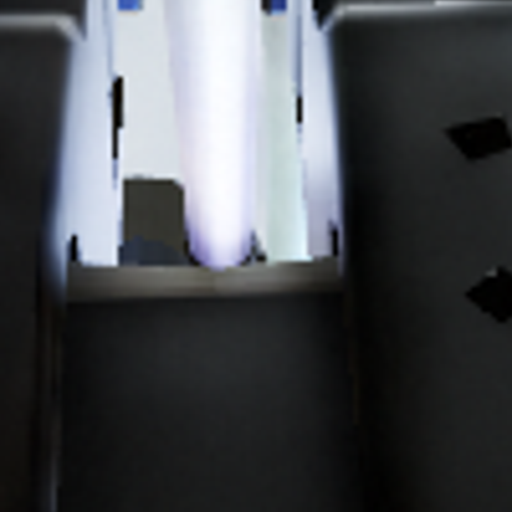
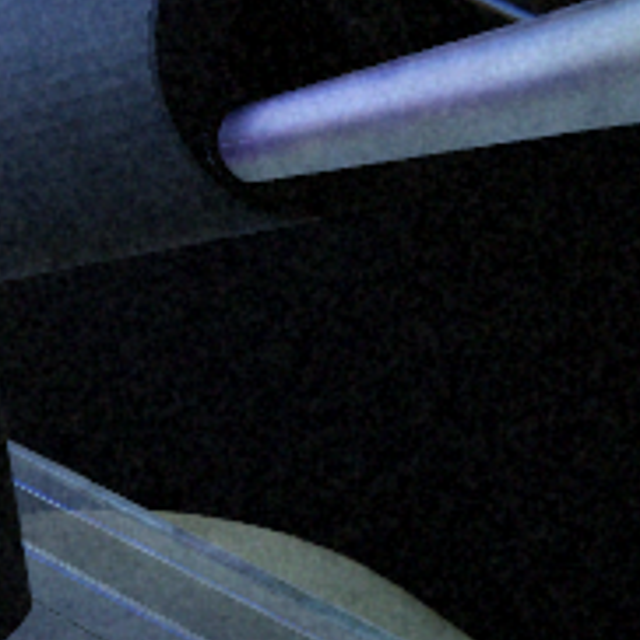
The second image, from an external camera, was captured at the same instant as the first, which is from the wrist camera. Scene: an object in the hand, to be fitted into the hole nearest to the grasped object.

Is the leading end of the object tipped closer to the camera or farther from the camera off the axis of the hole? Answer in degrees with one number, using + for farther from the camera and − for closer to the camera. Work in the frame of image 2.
-2

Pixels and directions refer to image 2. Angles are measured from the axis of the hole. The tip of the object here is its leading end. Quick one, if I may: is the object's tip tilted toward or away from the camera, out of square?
Toward

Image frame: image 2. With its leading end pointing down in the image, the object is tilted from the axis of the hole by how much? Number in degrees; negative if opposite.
-1

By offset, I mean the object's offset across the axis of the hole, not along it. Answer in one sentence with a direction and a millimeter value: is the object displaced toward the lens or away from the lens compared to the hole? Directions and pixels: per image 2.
It is displaced 6.0 mm toward the lens.

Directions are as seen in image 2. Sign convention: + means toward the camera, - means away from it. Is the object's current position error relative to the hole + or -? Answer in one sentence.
The error is +.
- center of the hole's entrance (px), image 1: [135, 292]
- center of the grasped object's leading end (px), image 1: [221, 248]
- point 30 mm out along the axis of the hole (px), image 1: [134, 70]
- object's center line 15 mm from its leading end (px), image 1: [217, 139]
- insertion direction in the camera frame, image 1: [-0.05, 0.68, 0.73]
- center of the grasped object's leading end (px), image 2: [239, 144]
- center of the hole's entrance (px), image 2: [288, 57]
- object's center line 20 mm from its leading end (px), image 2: [448, 97]
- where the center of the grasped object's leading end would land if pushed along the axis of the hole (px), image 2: [236, 145]
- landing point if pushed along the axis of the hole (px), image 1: [220, 251]

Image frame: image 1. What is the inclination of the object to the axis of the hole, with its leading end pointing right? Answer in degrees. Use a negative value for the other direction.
2
